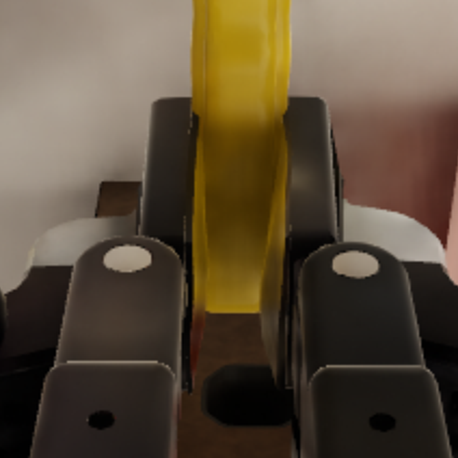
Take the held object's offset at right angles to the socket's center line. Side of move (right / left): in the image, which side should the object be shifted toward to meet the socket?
Right
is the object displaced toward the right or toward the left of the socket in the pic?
toward the left
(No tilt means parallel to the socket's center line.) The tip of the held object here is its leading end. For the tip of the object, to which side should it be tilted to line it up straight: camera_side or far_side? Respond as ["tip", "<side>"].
["tip", "far_side"]
